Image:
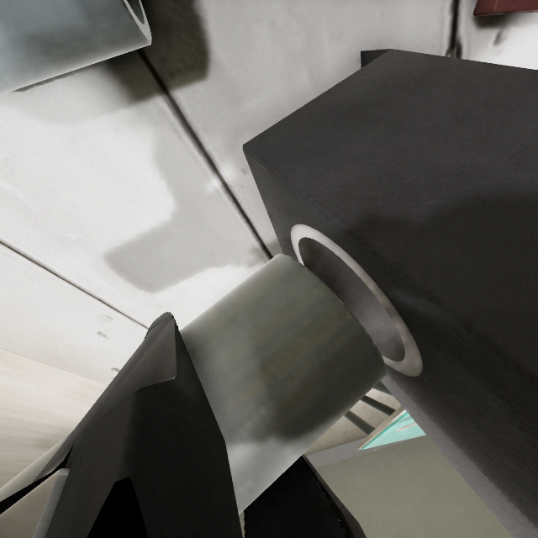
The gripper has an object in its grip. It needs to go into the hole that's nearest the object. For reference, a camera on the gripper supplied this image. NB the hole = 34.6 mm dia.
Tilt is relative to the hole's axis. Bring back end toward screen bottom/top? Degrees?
Toward screen top, 4°

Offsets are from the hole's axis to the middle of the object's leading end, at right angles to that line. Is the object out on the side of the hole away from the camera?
No

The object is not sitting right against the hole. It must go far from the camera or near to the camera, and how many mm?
Far from the camera, by 1.7 mm.

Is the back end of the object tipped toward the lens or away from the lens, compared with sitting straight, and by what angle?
Toward the lens, 2°
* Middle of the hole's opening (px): [342, 297]
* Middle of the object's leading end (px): [323, 311]
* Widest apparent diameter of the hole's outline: 158 px
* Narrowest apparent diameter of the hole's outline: 41 px
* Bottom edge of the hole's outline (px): [394, 361]
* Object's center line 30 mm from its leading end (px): [219, 400]
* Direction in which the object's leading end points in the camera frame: [0.78, -0.61, 0.13]
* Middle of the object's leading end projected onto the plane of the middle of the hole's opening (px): [343, 296]
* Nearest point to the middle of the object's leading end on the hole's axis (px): [322, 311]
